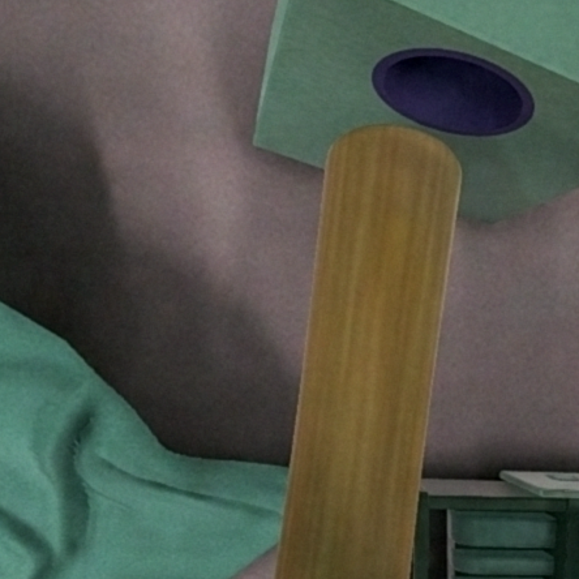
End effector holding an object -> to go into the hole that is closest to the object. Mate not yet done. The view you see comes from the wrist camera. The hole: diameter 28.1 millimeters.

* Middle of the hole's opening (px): (452, 97)
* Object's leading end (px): (395, 162)
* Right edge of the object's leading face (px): (461, 172)
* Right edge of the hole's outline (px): (520, 114)
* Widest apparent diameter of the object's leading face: 134 px
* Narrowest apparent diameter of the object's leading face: 76 px
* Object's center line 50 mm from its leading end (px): (363, 409)
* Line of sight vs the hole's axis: 66.1°
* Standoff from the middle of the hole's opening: 14 mm
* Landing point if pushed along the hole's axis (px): (411, 85)
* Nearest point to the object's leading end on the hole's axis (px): (435, 173)
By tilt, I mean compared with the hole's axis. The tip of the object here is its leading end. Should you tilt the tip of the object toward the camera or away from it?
toward
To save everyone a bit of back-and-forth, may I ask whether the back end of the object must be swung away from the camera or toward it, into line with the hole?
Away
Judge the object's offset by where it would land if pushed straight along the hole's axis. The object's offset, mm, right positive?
-8 mm
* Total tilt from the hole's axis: 12.0°
